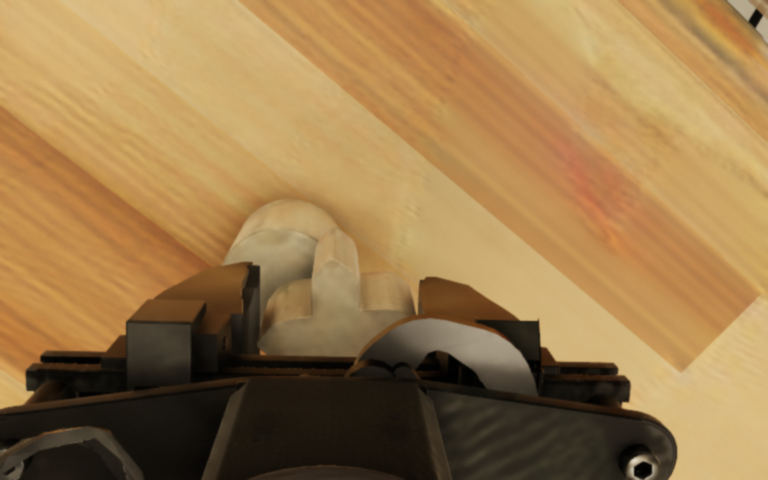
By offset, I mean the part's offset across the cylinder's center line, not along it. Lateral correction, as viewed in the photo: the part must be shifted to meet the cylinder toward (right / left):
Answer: Left
